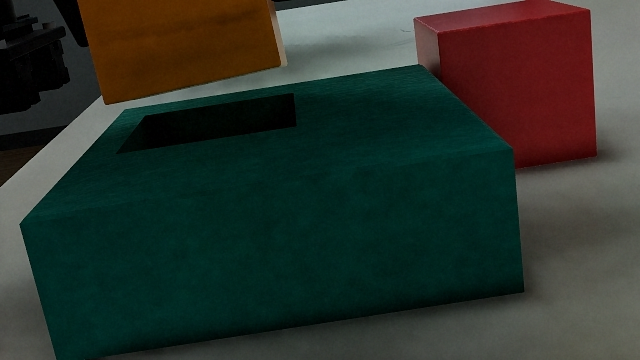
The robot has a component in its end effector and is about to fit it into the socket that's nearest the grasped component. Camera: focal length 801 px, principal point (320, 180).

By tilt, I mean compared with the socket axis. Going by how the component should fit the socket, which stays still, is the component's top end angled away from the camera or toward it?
The top end is angled 9 degrees away from the camera.
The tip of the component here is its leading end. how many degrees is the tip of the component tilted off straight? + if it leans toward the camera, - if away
+9°
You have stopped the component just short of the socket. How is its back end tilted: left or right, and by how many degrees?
Left, 3°
